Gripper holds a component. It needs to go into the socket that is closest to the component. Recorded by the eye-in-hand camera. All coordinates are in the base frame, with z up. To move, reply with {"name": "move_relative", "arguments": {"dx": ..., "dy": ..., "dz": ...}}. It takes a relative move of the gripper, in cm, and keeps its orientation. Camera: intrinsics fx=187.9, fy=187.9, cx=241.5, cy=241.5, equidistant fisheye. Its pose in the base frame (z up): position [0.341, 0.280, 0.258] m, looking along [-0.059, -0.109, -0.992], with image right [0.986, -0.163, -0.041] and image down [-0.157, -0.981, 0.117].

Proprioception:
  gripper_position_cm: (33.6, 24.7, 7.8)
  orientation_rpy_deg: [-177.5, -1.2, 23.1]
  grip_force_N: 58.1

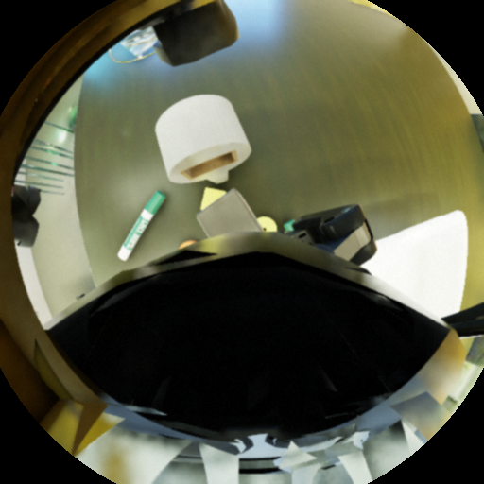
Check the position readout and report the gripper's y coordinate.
24.7 cm
